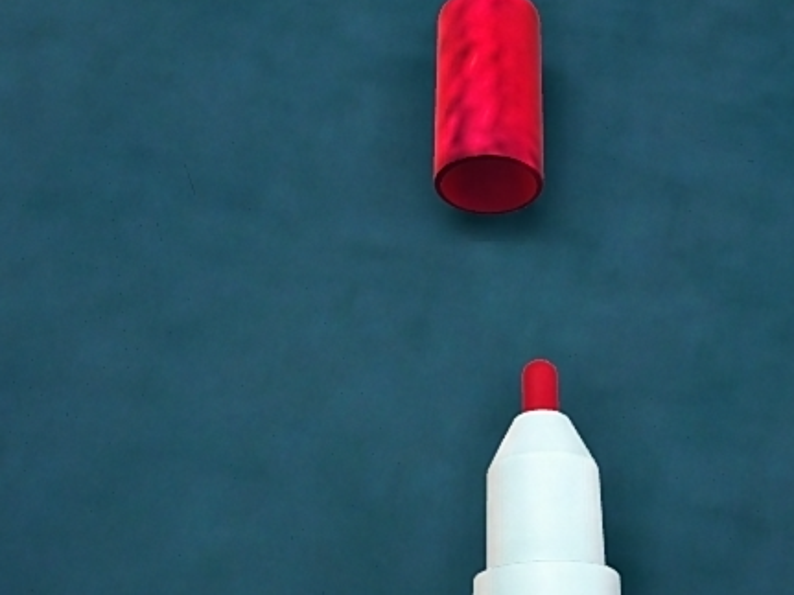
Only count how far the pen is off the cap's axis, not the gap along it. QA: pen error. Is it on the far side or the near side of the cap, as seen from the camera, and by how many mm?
Near side, 12 mm
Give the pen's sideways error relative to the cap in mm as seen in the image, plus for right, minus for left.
+6 mm
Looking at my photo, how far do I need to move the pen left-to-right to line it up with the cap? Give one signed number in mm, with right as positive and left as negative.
-6 mm
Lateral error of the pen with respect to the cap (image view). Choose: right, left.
Right
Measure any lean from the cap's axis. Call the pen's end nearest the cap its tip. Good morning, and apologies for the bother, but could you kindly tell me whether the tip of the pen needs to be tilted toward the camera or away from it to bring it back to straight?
Toward
